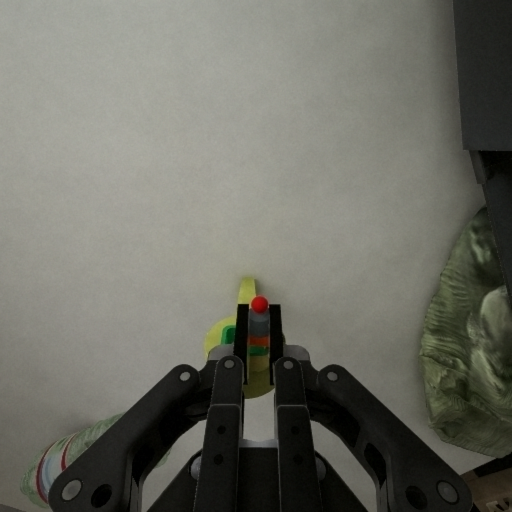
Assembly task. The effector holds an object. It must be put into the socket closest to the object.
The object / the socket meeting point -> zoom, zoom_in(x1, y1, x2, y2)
zoom_in(220, 280, 330, 390)
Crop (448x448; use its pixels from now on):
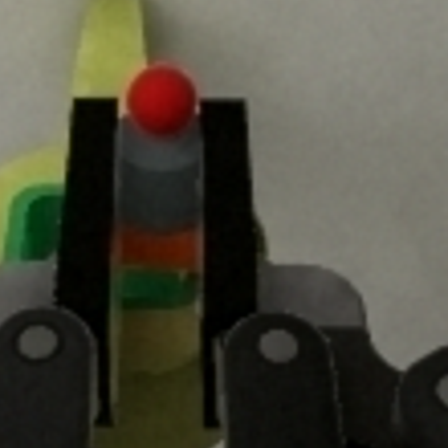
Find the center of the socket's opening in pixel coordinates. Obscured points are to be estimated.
[102, 243]
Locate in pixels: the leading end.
[163, 235]
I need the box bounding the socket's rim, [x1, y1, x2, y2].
[15, 194, 185, 298]
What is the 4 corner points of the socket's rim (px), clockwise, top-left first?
[28, 194], [181, 194], [185, 298], [15, 297]
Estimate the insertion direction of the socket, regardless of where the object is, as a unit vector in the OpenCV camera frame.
[0.00, 0.89, 0.46]
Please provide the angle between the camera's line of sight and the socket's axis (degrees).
47 deg
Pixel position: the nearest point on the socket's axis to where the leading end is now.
[102, 232]
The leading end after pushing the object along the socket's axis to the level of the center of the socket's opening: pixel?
[162, 246]
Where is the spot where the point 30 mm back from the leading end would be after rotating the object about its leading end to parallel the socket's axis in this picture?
[165, 68]
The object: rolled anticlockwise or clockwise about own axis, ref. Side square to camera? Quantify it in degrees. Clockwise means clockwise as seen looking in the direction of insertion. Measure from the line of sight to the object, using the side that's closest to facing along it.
Clockwise, 6 deg
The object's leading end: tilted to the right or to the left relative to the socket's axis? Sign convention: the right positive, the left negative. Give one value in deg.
1
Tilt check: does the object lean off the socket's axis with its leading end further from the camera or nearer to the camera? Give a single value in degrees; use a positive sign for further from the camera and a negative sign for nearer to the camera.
4
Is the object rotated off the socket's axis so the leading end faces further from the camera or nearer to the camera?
Further
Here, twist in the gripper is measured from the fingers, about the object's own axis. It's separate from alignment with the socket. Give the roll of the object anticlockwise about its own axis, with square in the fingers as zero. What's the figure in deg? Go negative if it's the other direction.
-6
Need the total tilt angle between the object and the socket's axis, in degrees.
4 deg
